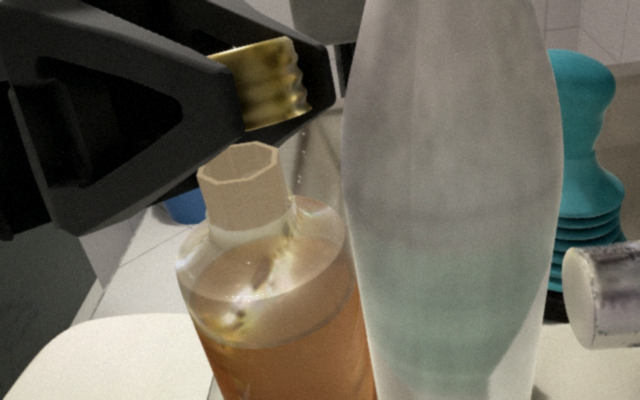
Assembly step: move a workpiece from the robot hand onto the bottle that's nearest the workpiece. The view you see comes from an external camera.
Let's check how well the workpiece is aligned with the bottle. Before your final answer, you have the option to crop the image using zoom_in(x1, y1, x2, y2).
zoom_in(160, 0, 420, 260)
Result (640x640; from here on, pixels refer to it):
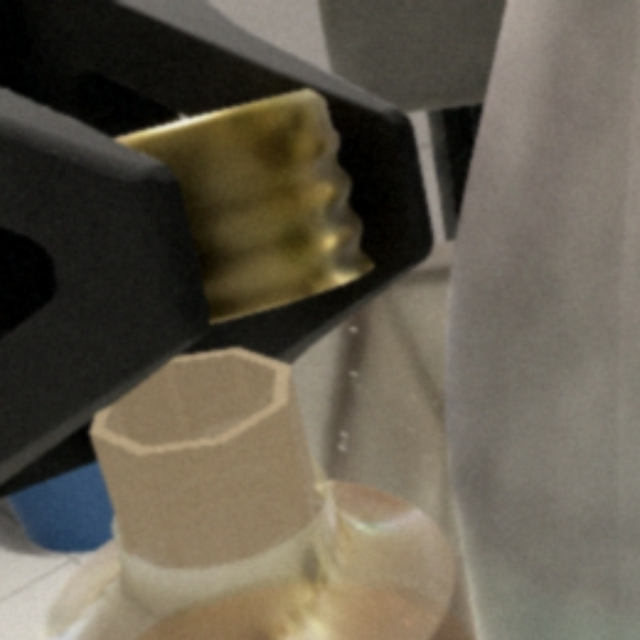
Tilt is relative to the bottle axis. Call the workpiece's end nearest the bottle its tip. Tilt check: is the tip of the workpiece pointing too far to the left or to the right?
right
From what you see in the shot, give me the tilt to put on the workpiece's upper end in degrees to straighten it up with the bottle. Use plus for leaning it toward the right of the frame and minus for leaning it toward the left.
2°
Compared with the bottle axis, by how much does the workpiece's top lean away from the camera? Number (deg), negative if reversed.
18
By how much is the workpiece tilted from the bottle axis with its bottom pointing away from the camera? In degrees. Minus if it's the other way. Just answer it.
-18
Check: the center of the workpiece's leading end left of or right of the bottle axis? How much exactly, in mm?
7.6 mm right
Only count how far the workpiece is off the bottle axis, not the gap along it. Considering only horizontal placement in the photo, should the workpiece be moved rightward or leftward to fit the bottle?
It should be moved leftward.
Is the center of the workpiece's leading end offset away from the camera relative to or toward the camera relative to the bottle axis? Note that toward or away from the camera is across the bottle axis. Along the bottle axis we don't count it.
Away
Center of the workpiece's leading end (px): [246, 298]
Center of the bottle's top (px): [192, 398]
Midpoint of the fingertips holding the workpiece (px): [308, 217]
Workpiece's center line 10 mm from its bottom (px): [219, 199]
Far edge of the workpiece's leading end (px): [241, 285]
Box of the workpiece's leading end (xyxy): [120, 262, 373, 336]
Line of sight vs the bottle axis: 63°
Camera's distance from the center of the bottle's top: 14.4 cm
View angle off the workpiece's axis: 84°
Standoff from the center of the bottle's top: 6.9 mm
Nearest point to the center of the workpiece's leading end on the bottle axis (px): [175, 336]
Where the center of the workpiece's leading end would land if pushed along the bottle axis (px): [261, 358]
